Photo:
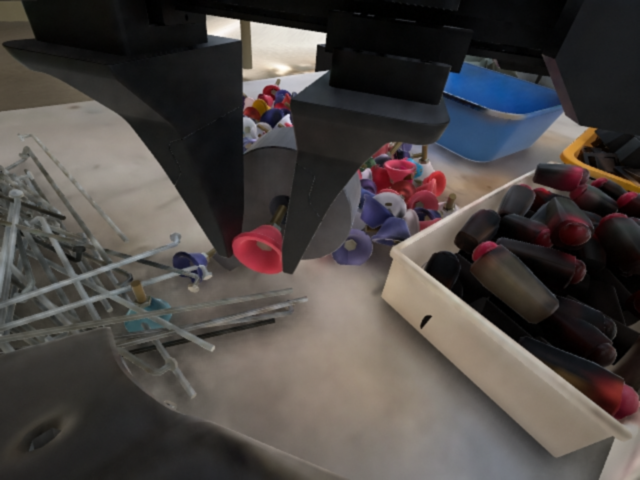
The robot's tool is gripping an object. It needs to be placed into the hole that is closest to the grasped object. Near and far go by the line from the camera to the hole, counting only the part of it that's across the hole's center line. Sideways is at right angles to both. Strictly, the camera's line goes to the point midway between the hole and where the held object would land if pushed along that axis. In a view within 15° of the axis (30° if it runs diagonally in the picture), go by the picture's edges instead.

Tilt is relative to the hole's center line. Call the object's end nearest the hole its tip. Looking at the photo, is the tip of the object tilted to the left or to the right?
To the left.

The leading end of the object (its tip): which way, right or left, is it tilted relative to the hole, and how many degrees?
Left, 4.3°

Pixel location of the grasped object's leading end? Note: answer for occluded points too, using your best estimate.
(282, 208)

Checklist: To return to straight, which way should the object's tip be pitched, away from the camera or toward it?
The tip should be pitched 6.0° away from the camera.

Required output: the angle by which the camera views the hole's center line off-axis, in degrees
40.9°

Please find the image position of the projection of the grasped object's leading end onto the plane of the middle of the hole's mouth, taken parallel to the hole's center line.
(286, 202)

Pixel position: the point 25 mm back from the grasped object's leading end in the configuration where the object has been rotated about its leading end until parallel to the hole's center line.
(259, 244)

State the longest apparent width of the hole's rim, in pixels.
37 px

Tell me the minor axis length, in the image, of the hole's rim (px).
28 px

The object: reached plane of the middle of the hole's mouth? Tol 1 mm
No

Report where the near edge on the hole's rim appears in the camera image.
(294, 198)

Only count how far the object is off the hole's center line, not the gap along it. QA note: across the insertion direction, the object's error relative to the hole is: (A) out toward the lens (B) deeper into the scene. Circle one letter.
A

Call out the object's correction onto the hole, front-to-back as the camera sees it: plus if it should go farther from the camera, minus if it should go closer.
+4 mm

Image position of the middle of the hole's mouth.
(286, 210)
